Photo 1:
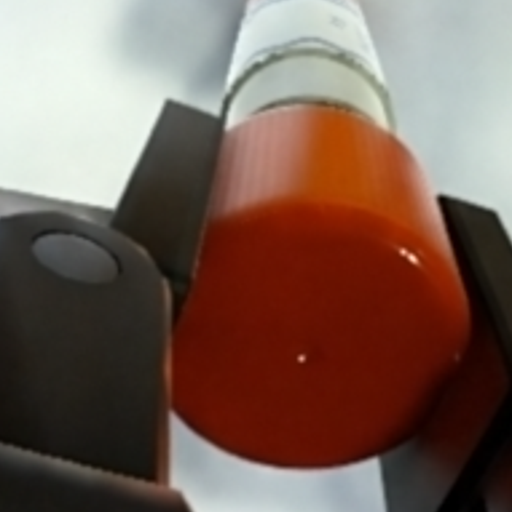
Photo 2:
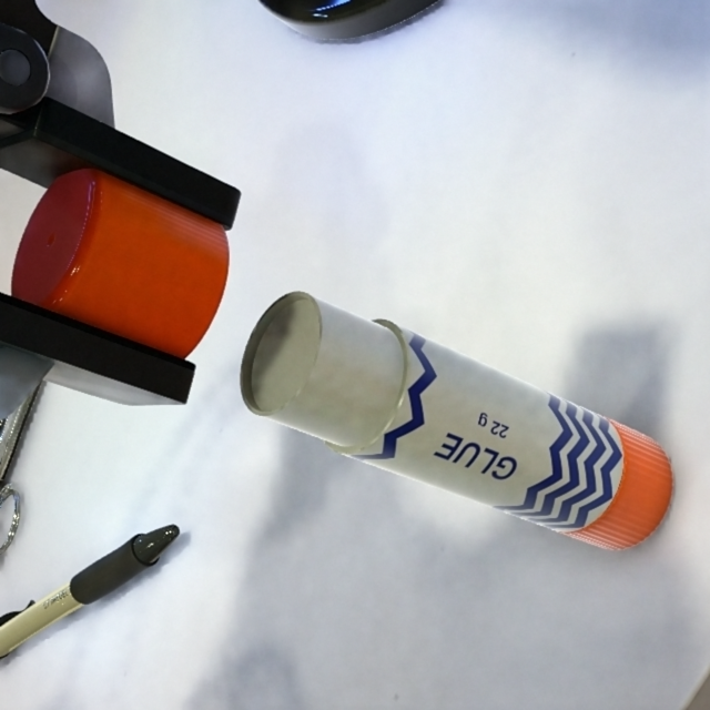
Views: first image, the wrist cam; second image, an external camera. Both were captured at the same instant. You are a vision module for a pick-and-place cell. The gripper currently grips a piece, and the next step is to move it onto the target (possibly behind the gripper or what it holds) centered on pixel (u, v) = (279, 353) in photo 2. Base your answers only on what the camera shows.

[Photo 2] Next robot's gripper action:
Shift the piece 3.0 mm down in the image and 3.3 mm farther from the camera. Then slide it straight on.
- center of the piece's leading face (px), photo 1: [305, 227]
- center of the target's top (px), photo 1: [308, 181]
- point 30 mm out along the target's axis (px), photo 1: [311, 291]
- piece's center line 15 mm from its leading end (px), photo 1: [306, 297]
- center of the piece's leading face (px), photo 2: [182, 294]
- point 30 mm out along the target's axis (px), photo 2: [136, 295]
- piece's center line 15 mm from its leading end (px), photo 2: [103, 262]
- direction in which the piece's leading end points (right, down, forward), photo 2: [0.75, 0.32, 0.58]
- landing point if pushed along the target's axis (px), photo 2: [295, 341]
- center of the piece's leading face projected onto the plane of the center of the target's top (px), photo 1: [304, 149]

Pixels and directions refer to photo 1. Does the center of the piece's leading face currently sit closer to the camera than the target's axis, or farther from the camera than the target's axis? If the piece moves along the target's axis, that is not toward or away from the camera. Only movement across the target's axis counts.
closer

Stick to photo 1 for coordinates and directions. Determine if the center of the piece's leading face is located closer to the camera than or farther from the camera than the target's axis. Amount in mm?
4.4 mm closer
